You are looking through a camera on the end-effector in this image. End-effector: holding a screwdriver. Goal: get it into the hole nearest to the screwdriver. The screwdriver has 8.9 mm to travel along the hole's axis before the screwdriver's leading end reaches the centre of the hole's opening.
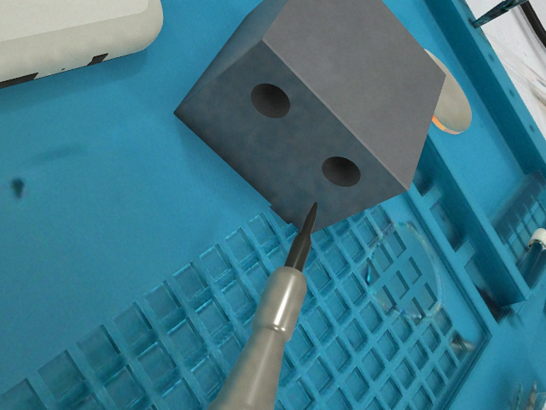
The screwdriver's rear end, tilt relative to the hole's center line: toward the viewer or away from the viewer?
away
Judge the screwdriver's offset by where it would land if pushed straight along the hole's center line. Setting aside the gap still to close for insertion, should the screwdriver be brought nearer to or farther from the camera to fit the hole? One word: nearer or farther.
nearer
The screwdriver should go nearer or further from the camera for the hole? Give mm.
Nearer, 2.2 mm.
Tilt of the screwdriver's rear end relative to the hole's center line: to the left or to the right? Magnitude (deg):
right, 4°
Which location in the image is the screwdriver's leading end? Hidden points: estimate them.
(316, 203)
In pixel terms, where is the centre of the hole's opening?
(341, 172)
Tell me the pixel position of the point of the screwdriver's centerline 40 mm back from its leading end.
(252, 383)
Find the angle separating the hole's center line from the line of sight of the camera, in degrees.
45°
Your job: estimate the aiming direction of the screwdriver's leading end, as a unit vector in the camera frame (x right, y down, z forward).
[0.31, -0.76, 0.57]
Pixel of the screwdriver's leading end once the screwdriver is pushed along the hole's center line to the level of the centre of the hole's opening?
(329, 174)
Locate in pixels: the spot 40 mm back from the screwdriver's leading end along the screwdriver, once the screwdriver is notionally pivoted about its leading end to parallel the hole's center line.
(241, 369)
